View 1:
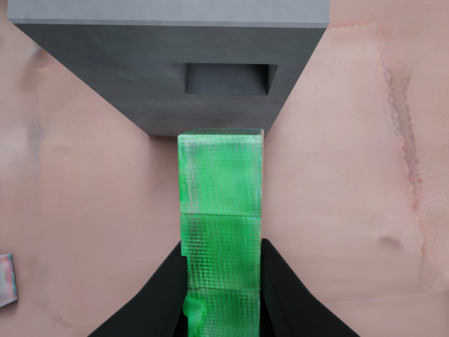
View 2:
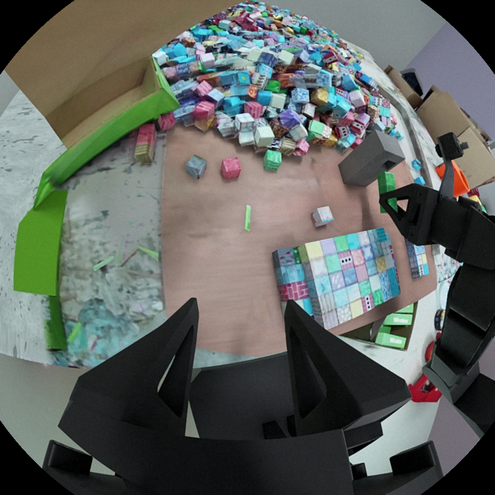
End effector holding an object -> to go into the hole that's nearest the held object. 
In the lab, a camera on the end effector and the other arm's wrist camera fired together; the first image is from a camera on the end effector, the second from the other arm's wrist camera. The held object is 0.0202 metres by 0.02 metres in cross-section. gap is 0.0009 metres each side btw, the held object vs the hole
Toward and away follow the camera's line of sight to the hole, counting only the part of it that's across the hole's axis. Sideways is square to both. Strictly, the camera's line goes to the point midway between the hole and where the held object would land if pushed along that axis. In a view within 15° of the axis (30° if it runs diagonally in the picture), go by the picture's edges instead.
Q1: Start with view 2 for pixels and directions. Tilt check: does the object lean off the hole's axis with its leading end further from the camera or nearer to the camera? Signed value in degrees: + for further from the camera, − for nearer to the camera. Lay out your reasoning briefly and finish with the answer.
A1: If it were straight, the object would be seen about 65° from end-on
It's seen about 76° from end-on
Its rear end leans 76 - 65 = 11° further from the camera, so its leading end points nearer to the camera
Answer: -11
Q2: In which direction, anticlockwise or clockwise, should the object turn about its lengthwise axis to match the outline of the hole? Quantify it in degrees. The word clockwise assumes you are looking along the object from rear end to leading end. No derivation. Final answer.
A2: Clockwise, 7°
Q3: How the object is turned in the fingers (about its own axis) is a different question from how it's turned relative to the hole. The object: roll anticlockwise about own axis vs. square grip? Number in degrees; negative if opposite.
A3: 7
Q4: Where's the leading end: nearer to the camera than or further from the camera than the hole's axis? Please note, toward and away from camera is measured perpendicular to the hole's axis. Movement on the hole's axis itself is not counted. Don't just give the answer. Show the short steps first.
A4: View 2: leading end at (385, 173), hole at (387, 165)
View 1: leading end at (224, 131), hole at (226, 81)
Let g be the gap along the axis, d the offset away from view 2's camera, and s the offset to the right in view 2
s ≈ -8.8 mm
In view 2 it looks 11.2 mm out along the axis: 0.89 g + 0.45 d + 0.01 s = 11.2
In view 1 it looks -0.1 mm across the axis (right is positive): 0.85 d + 0.52 s = -0.1
Solving: g = 10.0 mm, d = 5.3 mm
Answer: Further
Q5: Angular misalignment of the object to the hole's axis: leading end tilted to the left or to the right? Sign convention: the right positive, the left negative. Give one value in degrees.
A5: 13
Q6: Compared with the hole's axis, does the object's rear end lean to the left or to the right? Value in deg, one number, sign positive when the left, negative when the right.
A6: 13
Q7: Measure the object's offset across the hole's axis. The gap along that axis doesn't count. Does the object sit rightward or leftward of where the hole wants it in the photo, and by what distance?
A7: Leftward, 8.8 mm
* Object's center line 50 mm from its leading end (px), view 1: (225, 304)
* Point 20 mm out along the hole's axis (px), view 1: (224, 165)
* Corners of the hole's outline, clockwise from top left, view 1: (172, 62), (278, 64), (267, 95), (185, 94)
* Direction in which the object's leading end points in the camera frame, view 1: [-0.01, -0.98, -0.19]
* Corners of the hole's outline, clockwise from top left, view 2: (378, 167), (388, 160), (396, 163), (387, 169)
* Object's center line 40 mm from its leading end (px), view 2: (388, 199)
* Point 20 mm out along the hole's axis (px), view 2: (392, 176)
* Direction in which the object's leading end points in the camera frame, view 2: [-0.04, -1.00, -0.07]
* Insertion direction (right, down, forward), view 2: [-0.08, -0.97, 0.21]
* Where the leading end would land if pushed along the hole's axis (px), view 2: (383, 168)
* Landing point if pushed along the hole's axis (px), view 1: (225, 94)
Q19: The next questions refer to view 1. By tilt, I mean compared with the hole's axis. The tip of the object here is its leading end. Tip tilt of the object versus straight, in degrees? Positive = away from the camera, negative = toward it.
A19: -16°
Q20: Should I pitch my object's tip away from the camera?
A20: Yes.
